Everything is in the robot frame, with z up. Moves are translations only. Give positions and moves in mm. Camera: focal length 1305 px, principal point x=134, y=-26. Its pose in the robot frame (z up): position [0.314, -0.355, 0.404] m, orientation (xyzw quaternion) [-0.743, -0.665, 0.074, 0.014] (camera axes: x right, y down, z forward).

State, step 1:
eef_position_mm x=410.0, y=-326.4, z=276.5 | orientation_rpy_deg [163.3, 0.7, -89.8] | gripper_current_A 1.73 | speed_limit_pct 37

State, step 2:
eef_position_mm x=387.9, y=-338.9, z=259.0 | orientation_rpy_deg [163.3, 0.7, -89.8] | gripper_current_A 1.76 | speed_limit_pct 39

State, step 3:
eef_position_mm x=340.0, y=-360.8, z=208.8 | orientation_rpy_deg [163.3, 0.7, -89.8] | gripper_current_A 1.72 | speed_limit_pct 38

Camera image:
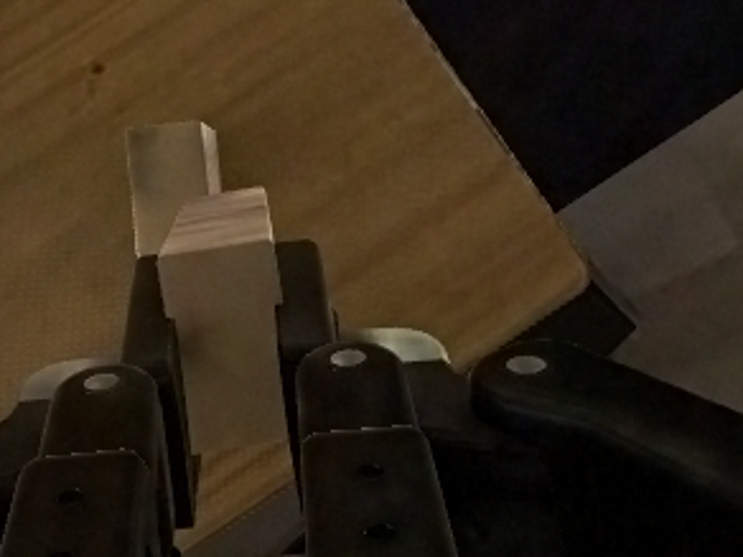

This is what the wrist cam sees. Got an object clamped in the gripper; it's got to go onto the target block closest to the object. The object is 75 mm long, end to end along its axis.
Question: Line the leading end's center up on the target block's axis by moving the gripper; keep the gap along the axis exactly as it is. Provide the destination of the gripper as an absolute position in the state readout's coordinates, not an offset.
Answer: x=326.3, y=-372.2, z=208.8
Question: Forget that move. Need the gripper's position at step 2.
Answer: x=387.9, y=-338.9, z=259.0
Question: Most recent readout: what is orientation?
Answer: [163.3, 0.7, -89.8]
